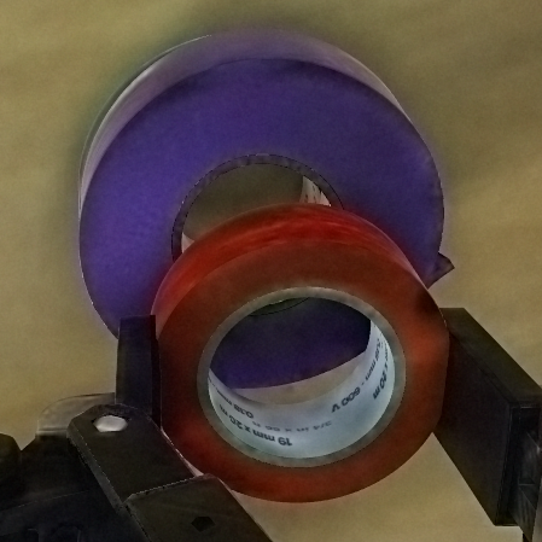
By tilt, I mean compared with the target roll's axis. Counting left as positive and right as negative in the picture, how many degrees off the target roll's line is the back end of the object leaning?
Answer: -2°

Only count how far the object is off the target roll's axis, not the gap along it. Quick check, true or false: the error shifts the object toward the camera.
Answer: False

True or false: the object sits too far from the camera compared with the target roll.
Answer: True

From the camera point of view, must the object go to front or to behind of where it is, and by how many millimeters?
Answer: To front, 15.9 mm

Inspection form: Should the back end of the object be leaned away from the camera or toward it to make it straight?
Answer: The back end should be leaned 6° away from the camera.

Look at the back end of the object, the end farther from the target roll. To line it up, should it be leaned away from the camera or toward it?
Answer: Away

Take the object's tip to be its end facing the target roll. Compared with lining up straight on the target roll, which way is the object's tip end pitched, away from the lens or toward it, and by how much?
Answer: Away from the lens, 6°
